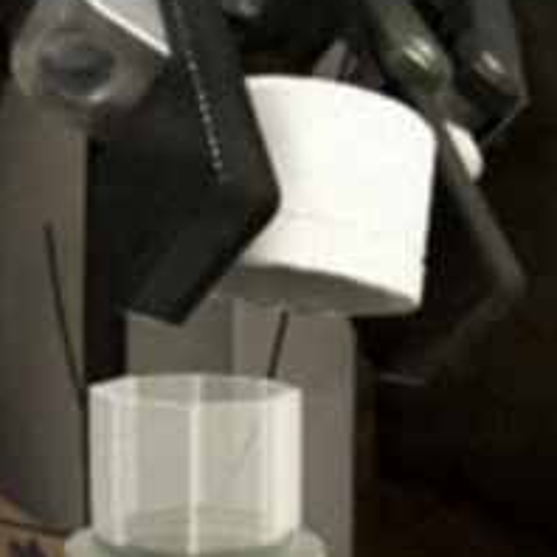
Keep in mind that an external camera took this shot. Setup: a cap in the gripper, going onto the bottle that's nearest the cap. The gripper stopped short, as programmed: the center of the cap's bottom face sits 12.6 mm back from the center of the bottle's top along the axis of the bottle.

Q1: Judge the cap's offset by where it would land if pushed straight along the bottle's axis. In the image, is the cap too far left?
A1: No
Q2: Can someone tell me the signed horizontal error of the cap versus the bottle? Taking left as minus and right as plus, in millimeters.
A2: +10.8 mm
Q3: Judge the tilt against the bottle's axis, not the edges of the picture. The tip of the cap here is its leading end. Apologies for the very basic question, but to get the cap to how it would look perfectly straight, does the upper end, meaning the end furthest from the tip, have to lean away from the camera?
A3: No
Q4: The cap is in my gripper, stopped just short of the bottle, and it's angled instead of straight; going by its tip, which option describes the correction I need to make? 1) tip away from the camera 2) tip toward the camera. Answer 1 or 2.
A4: 1
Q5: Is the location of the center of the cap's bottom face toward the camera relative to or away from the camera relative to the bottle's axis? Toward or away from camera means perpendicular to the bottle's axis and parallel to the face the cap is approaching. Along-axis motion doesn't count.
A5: Toward
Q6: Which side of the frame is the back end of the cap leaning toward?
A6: Right
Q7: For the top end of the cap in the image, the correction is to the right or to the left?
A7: left
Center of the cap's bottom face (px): (284, 294)
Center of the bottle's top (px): (194, 388)
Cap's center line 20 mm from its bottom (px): (312, 133)
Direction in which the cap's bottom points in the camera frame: [-0.14, 0.97, -0.21]
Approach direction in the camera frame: [-0.02, 1.00, 0.00]
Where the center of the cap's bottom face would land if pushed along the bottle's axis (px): (282, 399)
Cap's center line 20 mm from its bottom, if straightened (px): (288, 125)
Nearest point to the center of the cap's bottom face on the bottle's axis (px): (195, 288)
